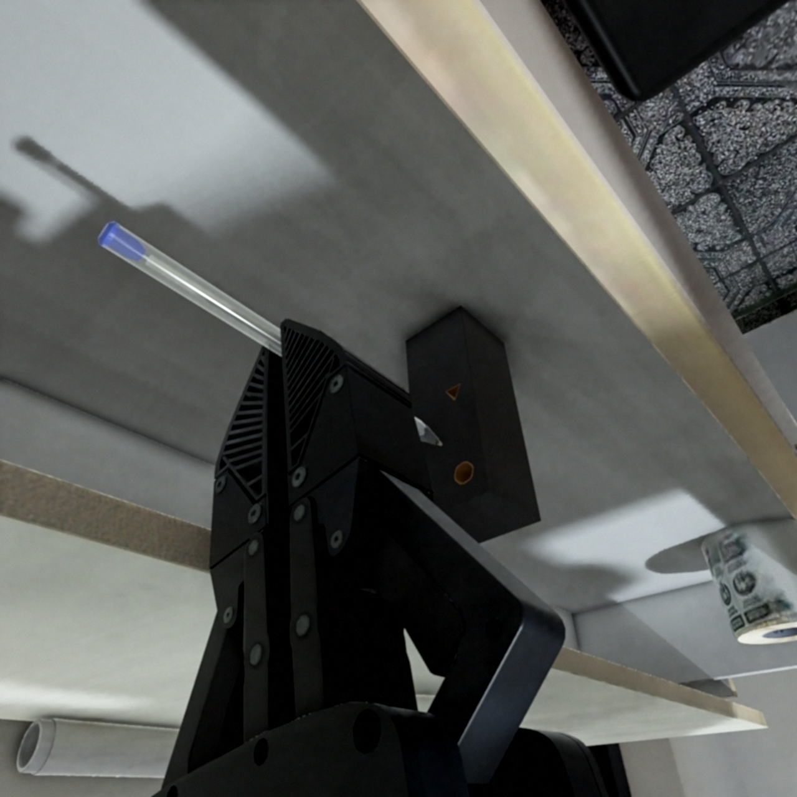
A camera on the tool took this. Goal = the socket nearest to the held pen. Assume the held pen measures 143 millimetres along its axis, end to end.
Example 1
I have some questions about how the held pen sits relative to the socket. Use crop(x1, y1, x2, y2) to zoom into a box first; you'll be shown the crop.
crop(390, 430, 490, 530)
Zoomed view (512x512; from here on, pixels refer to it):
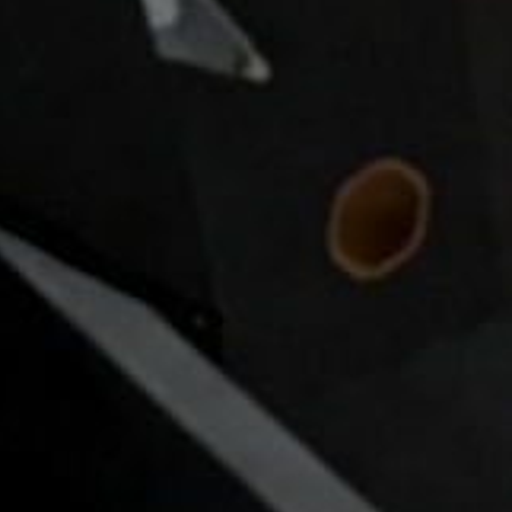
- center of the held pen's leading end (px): [263, 73]
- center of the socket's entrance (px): [377, 218]
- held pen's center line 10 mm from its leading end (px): [184, 23]
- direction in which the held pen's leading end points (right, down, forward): [0.68, 0.45, 0.59]
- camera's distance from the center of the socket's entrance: 24.4 cm
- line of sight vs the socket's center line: 43.1°
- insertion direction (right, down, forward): [0.67, 0.43, 0.61]
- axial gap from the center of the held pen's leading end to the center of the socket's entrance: 14.2 mm
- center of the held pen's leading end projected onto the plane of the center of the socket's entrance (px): [368, 137]
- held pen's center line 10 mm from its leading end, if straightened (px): [185, 25]
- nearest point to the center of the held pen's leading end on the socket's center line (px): [271, 156]

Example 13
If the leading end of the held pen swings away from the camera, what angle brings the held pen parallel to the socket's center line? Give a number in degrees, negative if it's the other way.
1.5

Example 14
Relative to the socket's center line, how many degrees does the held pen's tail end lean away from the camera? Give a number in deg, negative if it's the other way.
1.5

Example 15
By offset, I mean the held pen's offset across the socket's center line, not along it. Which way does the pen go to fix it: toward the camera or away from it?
Toward the camera, 5.5 mm.

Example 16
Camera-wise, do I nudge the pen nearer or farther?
nearer

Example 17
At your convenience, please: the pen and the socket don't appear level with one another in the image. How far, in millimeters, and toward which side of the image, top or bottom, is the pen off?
Toward the top, 5.4 mm
